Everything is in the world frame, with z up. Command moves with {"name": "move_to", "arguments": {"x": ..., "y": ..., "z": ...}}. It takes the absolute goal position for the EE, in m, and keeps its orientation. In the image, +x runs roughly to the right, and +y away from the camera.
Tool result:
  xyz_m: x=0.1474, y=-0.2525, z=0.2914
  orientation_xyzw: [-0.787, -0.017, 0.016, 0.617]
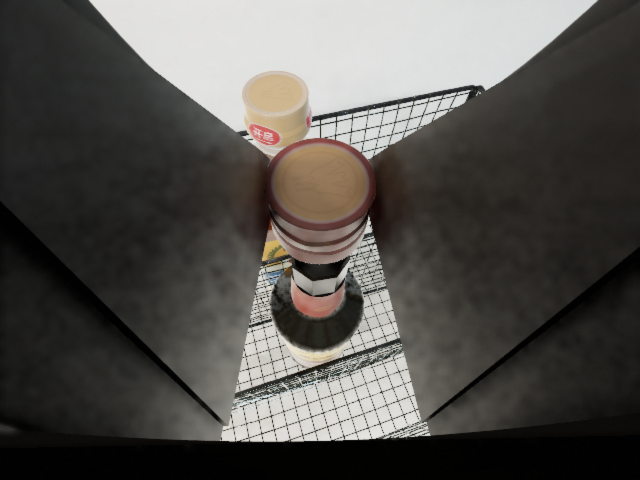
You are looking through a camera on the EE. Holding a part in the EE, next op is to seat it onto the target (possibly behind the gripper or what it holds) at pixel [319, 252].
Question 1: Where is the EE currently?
x=0.1474, y=-0.2525, z=0.2914

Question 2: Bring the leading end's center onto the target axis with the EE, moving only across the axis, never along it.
{"name": "move_to", "arguments": {"x": 0.1480, "y": -0.2500, "z": 0.2914}}

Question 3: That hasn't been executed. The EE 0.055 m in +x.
{"name": "move_to", "arguments": {"x": 0.2024, "y": -0.2525, "z": 0.2914}}
